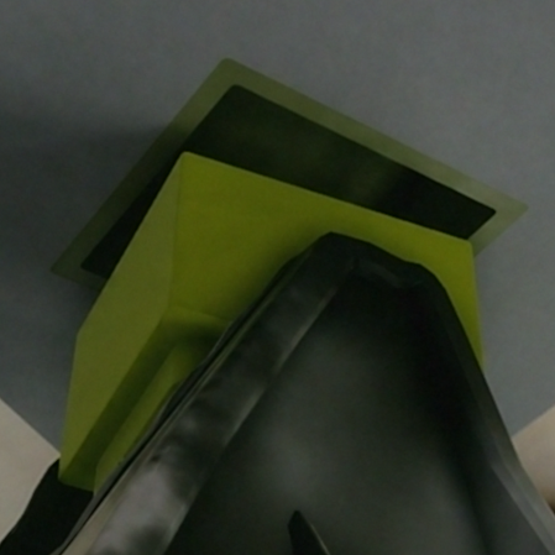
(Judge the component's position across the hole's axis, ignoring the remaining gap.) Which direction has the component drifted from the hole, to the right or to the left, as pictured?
It has drifted to the left.
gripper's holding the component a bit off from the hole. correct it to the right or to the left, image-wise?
to the right
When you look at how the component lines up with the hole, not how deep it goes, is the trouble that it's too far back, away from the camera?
Yes
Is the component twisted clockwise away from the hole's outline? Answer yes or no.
No
